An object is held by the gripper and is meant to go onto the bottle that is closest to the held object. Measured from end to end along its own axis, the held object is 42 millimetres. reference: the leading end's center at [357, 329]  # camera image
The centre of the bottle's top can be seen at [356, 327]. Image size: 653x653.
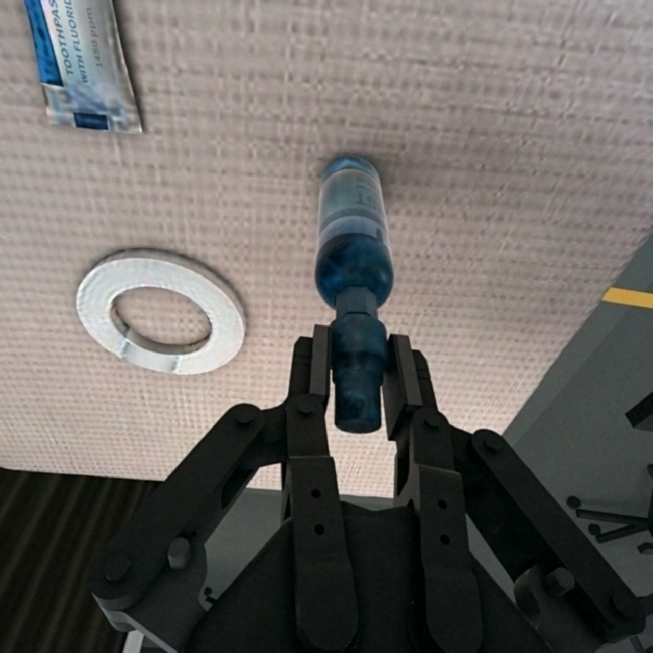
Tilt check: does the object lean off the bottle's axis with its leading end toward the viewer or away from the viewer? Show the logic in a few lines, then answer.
If it were straight, the object would be seen about 44° from end-on
It's seen about 56° from end-on
Its back end leans 56 - 44 = 12° away from the viewer, so its leading end points toward the viewer
Answer: Toward
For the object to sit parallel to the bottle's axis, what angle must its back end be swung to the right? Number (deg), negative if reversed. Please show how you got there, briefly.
Leading end at [357, 329]
30 mm back along its center line: [355, 396]
If it were straight, that would be at [359, 386]
The difference has a component of 4.5 px to the left
At about 2.71 px/mm, that's 4.5 / 2.71 = 1.7 mm
Its back end leans asin(1.7 / 30) = 3° that way, so its leading end points to the right
Answer: 3
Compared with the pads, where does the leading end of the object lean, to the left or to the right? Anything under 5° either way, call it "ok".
ok
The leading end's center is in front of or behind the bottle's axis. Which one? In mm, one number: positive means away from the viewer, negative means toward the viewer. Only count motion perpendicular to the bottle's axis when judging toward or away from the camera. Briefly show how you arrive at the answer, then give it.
Leading end at [357, 329], bottle at [356, 327]
Gap along the axis ≈ 3.6 mm
Pushed straight on, it lands at [357, 323]
Its miss has a component of 3.9 px toward the viewer
Scale that way ≈ 1.72 px/mm
Offset = 3.9 / 1.72 = 2.3 mm
Answer: -2.3
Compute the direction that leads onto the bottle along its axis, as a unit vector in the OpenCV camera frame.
[0.02, -0.69, 0.73]
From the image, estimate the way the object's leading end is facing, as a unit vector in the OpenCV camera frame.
[0.06, -0.83, 0.56]
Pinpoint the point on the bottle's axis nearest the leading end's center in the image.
[356, 333]
